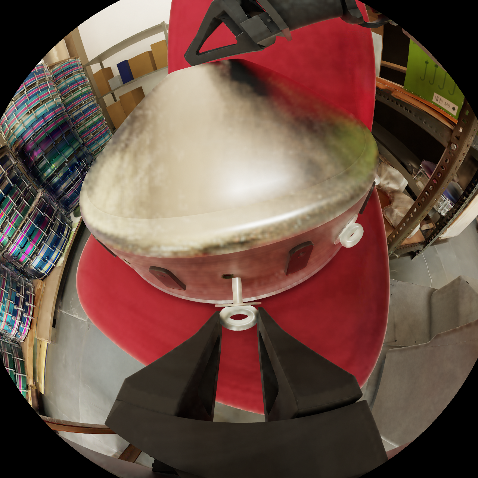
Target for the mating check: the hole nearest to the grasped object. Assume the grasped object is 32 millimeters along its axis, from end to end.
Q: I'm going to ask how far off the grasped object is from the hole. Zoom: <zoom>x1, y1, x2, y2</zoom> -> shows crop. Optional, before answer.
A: <zoom>190, 250, 290, 350</zoom>
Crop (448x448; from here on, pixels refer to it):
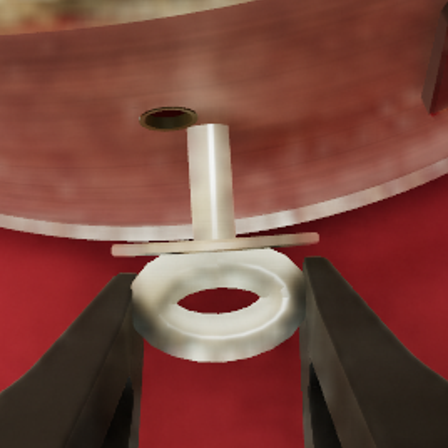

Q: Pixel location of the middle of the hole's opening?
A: x=168, y=120

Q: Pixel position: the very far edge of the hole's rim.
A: x=169, y=129

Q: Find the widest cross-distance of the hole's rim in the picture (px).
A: 46

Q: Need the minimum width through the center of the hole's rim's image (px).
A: 18

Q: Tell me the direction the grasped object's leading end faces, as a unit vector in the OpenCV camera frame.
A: [-0.06, -0.94, 0.34]

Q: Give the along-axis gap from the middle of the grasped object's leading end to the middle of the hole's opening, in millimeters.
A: 1.1

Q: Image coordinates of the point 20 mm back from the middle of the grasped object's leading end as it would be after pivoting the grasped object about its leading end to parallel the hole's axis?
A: x=220, y=272

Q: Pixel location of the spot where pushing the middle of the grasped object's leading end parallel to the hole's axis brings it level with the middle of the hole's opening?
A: x=206, y=119

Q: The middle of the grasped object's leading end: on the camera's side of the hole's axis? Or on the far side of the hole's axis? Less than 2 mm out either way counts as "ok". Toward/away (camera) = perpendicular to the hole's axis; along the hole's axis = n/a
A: ok

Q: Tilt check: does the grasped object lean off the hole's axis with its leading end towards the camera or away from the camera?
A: Towards

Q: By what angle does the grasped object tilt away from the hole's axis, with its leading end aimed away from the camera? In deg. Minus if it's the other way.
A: -14

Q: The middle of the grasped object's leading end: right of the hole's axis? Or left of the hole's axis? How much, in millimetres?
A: 5.1 mm right

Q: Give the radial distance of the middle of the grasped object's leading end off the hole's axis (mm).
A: 5.2
